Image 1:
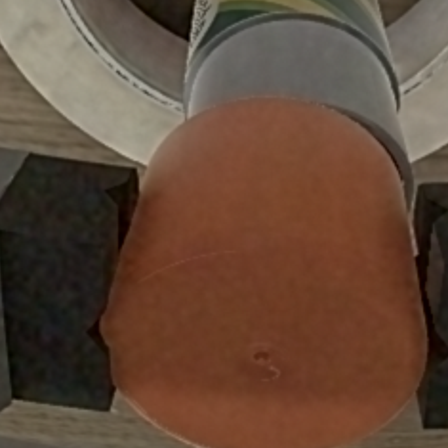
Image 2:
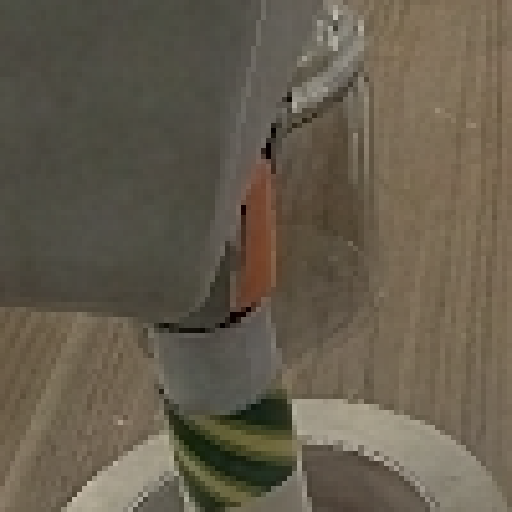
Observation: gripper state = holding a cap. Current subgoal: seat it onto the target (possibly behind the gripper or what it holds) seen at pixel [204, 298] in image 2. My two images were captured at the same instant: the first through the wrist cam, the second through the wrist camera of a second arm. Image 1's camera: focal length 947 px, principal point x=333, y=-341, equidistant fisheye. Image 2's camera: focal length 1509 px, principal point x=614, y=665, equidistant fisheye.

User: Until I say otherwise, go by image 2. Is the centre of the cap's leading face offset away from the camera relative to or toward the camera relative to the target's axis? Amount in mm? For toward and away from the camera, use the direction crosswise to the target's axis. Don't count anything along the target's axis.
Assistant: away, 2.3 mm
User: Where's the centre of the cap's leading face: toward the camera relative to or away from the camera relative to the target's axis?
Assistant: away
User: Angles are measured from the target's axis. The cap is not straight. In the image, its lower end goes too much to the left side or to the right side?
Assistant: left
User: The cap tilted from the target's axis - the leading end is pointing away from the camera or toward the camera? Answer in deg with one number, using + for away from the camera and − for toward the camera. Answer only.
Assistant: -1
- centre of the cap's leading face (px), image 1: x=272, y=208
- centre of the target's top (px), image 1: x=297, y=198
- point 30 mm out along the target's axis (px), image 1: x=312, y=415
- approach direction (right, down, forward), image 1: [-0.07, -0.10, 0.99]
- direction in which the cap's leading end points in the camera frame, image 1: [-0.02, 0.00, 1.00]
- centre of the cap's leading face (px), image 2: x=208, y=280
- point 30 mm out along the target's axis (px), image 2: x=179, y=167
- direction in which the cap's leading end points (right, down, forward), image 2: [-0.10, 0.69, 0.72]
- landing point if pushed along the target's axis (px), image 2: x=210, y=290
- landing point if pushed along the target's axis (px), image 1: x=272, y=193
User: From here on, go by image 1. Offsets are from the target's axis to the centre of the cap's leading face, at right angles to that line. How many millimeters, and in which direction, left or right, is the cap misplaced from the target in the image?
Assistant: 2.6 mm, left
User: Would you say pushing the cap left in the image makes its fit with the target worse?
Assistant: Yes
